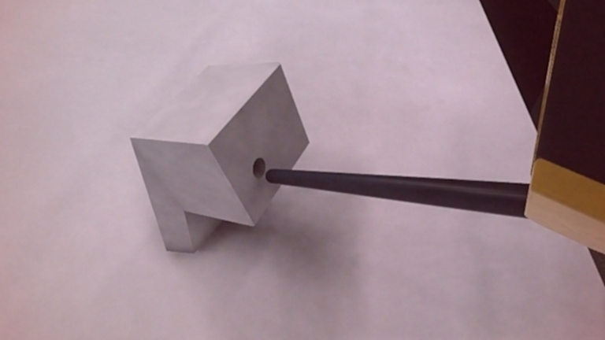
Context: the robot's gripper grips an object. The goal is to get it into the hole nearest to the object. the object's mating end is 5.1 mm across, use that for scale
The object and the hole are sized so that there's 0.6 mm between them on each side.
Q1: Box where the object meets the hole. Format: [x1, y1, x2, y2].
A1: [230, 110, 340, 220]
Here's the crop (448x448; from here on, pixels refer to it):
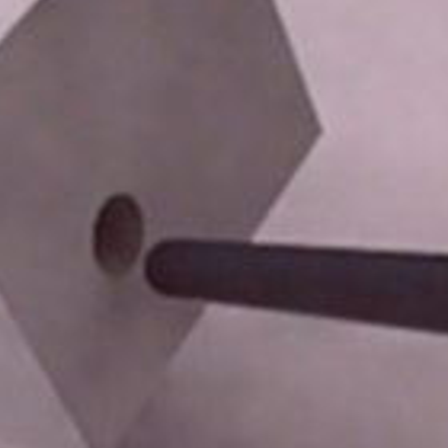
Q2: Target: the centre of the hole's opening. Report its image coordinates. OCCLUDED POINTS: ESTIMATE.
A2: (118, 235)
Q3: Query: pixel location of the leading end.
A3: (150, 265)
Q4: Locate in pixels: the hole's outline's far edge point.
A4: (144, 238)
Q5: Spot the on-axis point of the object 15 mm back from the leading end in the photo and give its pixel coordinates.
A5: (323, 282)
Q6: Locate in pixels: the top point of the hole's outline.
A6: (124, 192)
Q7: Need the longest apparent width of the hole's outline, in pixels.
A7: 85 px
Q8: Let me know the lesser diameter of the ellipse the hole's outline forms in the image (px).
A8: 52 px
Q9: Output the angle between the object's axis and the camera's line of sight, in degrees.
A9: 52.1°
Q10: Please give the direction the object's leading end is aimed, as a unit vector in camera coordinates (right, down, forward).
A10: [-0.84, -0.07, 0.54]
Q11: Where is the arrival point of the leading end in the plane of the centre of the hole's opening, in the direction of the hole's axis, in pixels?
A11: (127, 262)
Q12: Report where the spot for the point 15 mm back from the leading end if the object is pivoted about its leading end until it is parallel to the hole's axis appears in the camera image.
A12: (326, 289)
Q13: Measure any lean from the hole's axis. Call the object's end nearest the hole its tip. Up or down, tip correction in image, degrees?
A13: Up 1.7°
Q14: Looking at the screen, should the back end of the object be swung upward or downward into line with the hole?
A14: downward
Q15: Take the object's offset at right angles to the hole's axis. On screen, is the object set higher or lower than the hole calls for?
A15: lower
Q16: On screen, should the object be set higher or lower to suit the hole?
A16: higher
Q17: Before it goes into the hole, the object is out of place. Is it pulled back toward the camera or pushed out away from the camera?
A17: Pushed out
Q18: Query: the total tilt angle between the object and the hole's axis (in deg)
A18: 2.4°
